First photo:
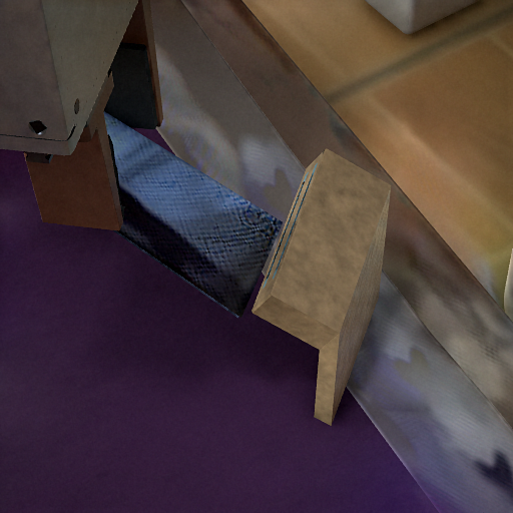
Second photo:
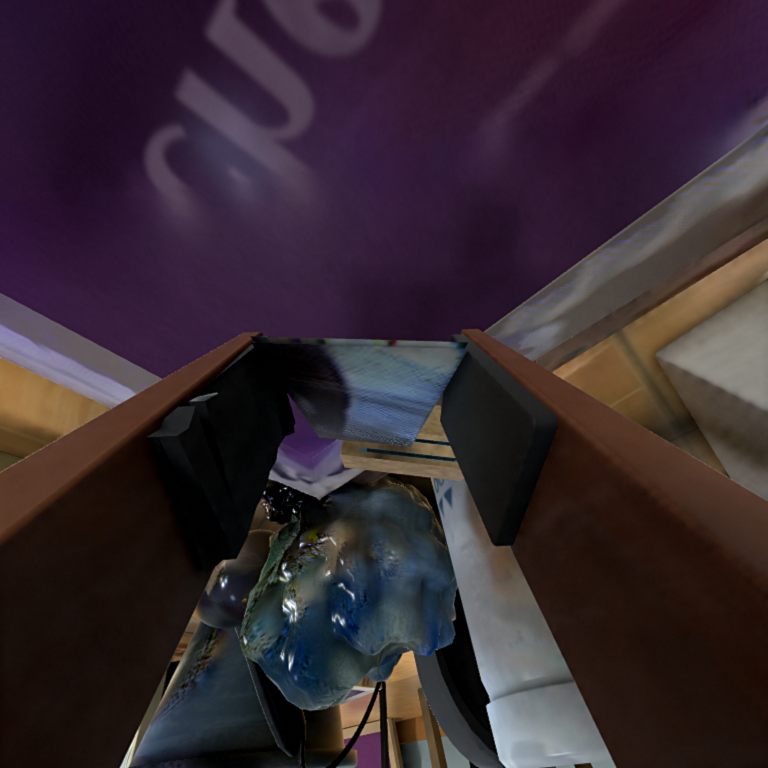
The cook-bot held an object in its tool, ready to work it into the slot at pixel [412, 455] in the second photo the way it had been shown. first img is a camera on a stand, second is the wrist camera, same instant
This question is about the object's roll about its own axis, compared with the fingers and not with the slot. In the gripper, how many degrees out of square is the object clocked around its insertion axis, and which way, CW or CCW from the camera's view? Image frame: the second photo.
7° CW

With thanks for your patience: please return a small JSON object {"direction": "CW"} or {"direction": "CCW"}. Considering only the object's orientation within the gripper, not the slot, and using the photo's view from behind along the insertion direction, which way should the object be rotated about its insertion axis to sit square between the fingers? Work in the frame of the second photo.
{"direction": "CCW"}

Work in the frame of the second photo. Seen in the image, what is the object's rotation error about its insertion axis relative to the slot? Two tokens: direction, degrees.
anticlockwise 2

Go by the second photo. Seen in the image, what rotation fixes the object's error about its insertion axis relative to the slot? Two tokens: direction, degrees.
clockwise 2

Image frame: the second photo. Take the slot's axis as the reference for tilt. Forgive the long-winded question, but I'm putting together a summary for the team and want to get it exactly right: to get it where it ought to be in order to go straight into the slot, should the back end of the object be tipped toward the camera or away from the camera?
Away

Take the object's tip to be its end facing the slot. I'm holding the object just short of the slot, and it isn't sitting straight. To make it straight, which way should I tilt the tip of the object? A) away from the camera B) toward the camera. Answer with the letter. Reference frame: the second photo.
B

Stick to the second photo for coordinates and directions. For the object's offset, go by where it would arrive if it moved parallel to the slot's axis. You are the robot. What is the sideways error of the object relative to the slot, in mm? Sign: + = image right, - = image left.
-23.5 mm

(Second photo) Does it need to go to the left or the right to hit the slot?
right

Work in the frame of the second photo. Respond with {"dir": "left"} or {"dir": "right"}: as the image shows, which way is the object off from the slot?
{"dir": "left"}

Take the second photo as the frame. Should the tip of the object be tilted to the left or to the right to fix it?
The tip should be tilted to the right.

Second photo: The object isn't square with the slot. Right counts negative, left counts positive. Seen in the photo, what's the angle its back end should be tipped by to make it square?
2°

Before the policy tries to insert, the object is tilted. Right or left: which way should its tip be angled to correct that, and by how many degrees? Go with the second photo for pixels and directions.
Right, 2 degrees
